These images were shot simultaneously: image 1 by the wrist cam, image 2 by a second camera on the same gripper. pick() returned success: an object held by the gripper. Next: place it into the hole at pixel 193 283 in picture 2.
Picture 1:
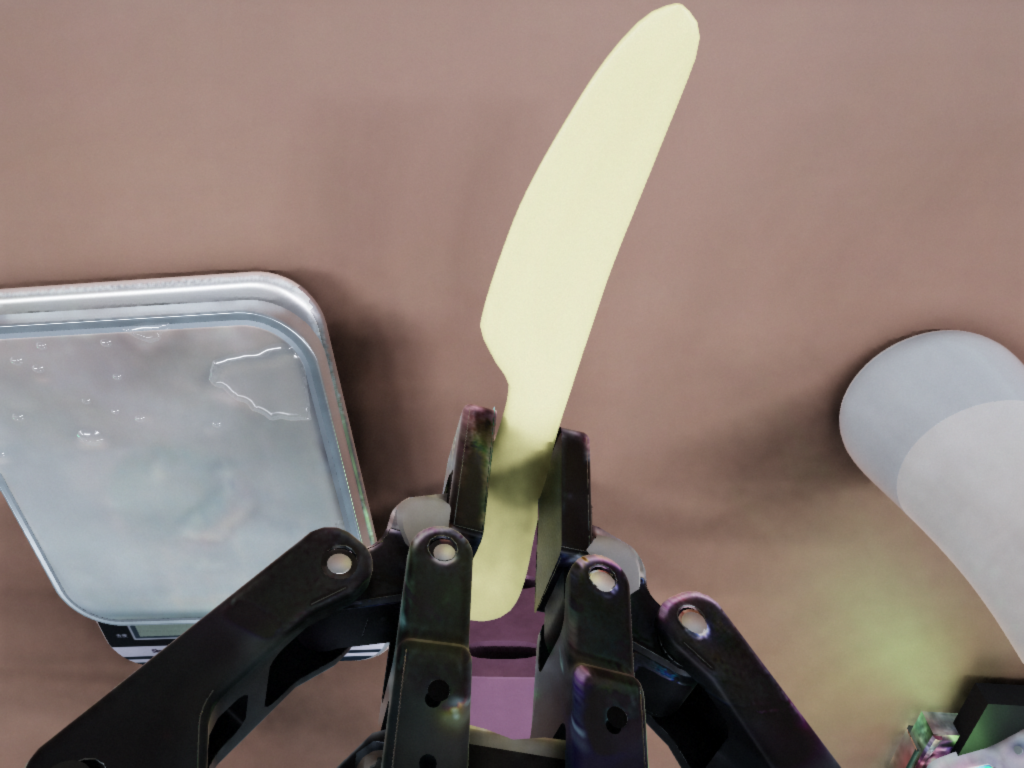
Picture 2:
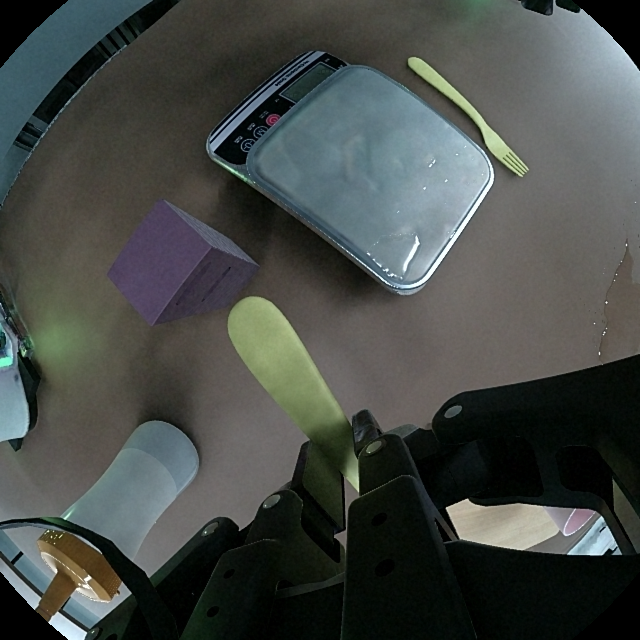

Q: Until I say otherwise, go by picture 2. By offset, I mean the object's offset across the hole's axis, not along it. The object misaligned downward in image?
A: No

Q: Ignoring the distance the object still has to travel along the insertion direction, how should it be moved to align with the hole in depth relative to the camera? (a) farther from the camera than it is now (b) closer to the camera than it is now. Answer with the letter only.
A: a

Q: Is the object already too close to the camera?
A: Yes

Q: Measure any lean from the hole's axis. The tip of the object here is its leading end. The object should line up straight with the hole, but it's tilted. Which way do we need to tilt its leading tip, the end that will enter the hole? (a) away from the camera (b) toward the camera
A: b
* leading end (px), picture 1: [472, 617]
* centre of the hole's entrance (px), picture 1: [503, 649]
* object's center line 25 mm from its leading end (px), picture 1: [487, 568]
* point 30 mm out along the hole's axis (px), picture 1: [502, 582]
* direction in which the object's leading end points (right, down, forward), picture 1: [-0.21, 0.75, 0.63]
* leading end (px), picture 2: [239, 301]
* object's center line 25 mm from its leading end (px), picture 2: [274, 356]
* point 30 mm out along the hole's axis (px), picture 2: [244, 332]
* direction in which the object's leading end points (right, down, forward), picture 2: [-0.57, -0.82, 0.05]
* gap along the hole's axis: 21.1 mm
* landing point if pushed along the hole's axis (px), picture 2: [201, 266]
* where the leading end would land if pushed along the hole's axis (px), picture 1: [474, 663]

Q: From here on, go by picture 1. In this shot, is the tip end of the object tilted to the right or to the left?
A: It's tilted to the left.

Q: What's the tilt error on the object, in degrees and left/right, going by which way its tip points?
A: 12° left
